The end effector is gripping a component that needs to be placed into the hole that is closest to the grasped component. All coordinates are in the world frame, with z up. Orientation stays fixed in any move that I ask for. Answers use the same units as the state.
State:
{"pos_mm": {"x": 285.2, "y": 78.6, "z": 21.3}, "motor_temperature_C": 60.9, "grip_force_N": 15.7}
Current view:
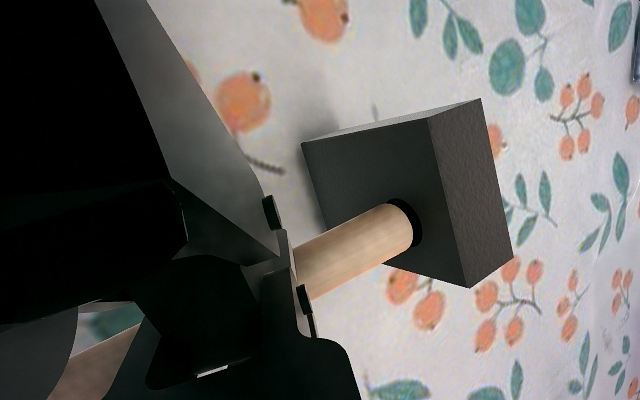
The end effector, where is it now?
{"x": 285.2, "y": 78.6, "z": 21.3}
